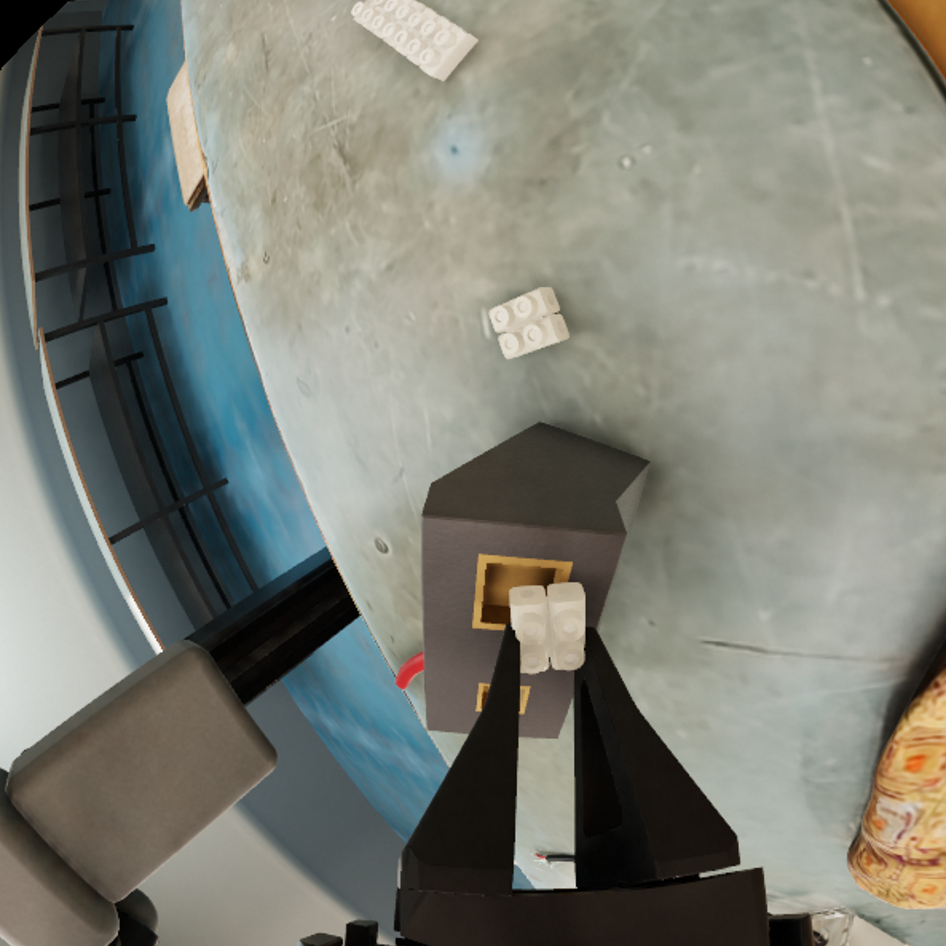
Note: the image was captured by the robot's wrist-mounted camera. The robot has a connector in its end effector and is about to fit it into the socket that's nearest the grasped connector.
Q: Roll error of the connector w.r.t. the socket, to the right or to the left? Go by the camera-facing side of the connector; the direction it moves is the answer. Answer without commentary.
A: left

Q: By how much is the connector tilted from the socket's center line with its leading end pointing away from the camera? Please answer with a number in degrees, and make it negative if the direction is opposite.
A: 12.1

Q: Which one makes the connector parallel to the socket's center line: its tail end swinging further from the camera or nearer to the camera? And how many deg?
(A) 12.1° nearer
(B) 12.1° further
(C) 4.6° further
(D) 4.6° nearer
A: B

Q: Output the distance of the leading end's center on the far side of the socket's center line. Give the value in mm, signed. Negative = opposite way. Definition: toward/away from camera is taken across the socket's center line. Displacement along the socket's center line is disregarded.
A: 5.0

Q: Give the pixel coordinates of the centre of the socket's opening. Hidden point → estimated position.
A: (519, 597)

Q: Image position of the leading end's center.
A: (546, 618)

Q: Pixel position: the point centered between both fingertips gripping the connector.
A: (548, 633)

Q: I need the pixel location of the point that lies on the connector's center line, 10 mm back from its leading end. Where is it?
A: (549, 637)

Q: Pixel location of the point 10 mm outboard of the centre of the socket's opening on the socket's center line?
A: (520, 621)

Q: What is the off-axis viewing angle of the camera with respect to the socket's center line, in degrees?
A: 43.0

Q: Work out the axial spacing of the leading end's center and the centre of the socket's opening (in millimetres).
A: 4.6
